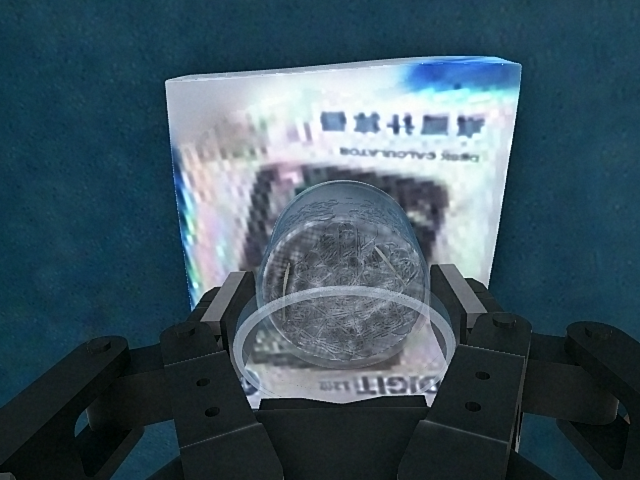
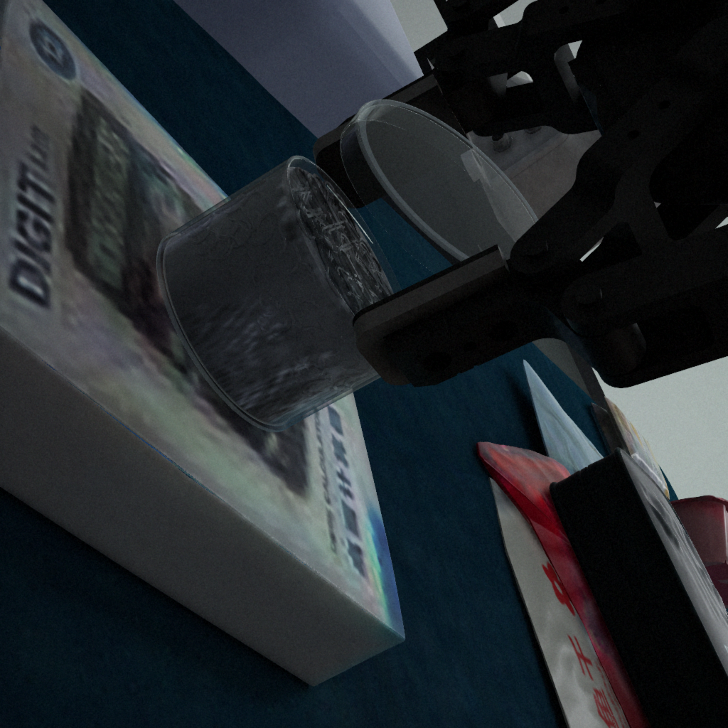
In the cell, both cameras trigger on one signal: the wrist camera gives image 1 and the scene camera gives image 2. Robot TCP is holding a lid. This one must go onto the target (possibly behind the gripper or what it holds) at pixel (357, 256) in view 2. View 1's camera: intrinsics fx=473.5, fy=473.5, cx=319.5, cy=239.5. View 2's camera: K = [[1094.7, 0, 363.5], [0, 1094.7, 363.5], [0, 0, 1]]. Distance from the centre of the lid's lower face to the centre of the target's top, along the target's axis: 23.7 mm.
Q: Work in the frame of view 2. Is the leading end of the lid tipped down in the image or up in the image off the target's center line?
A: Down

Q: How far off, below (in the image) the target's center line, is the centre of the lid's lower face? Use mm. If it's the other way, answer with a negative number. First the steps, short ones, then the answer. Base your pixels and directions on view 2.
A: Leading end at [439, 208], target at [357, 256]
Gap along the axis ≈ 23.7 mm
Pushed straight on, it lands at [357, 256]
Its miss has a component of 0.4 px down in the image
Scale that way ≈ 4.08 px/mm
Offset = 0.4 / 4.08 = 0.1 mm
Answer: 0.1

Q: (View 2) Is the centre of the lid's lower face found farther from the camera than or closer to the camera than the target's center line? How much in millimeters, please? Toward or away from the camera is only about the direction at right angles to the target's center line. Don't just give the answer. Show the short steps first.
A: View 2: leading end at [439, 208], target at [357, 256]
View 1: leading end at [343, 338], target at [343, 297]
Let g be the gap along the axis, d the offset away from view 2's camera, and s the offset downward in view 2
s ≈ 0.1 mm
In view 2 it looks 23.0 mm out along the axis: 0.97 g + 0.25 d = 23.0
In view 1 it looks -0.2 mm across the axis (right is positive): -0.77 d + 0.63 s = -0.2
Solving: g = 23.6 mm, d = 0.3 mm
Answer: 0.3 mm farther

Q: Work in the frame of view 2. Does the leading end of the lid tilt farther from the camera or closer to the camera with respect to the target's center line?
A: Farther

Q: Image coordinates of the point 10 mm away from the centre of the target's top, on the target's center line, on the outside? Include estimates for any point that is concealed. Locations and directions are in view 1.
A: [343, 313]

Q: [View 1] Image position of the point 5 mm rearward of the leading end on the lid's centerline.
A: [343, 353]

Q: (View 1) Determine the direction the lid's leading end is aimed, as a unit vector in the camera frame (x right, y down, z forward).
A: [0.01, -0.69, 0.72]

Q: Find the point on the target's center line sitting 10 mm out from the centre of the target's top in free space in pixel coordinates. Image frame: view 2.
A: [391, 236]

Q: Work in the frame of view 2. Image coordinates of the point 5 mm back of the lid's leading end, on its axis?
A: [453, 194]

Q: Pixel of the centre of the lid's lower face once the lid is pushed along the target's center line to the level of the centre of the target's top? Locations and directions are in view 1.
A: [342, 297]

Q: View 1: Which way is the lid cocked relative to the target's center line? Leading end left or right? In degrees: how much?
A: 1 deg left

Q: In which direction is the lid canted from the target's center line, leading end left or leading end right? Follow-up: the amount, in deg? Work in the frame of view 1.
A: 1 deg left
